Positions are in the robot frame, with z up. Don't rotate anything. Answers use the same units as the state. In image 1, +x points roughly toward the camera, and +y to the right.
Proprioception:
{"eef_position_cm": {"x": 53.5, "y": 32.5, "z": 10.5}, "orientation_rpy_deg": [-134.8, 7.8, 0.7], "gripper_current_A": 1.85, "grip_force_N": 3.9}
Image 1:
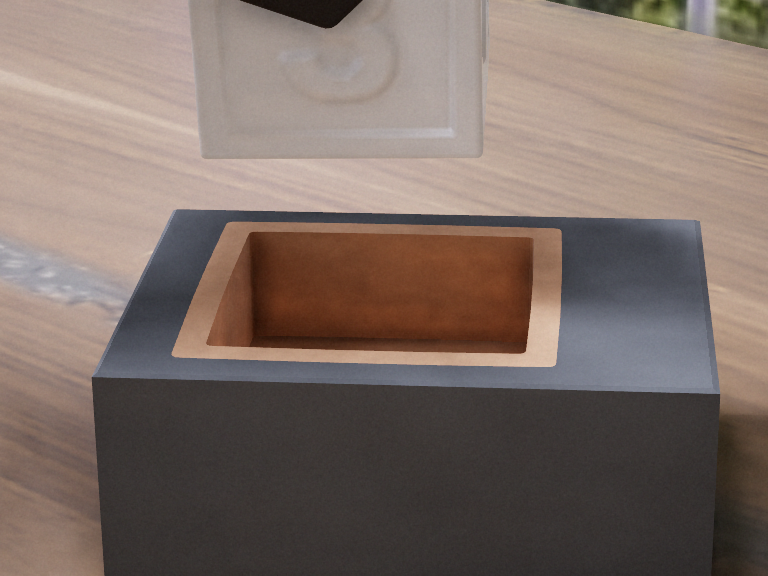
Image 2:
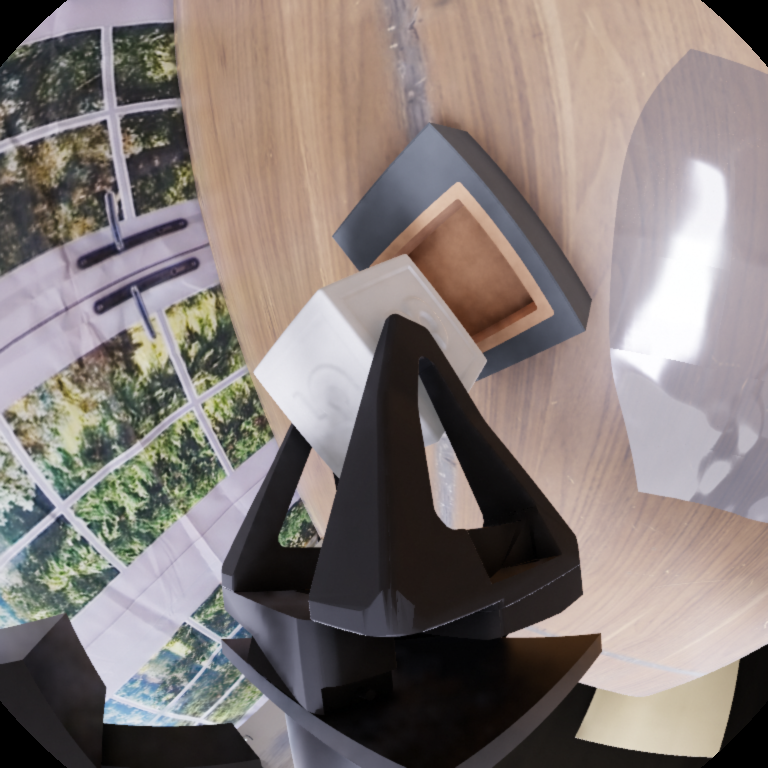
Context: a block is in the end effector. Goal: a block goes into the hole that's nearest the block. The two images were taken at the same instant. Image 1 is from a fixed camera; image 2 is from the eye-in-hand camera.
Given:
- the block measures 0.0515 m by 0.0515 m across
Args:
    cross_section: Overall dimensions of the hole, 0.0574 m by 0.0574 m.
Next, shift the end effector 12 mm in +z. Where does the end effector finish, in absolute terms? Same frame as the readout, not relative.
{"x": 53.5, "y": 32.5, "z": 11.7}
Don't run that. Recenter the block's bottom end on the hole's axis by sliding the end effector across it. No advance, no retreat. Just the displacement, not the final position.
{"x": 1.5, "y": 0.6, "z": 0.0}
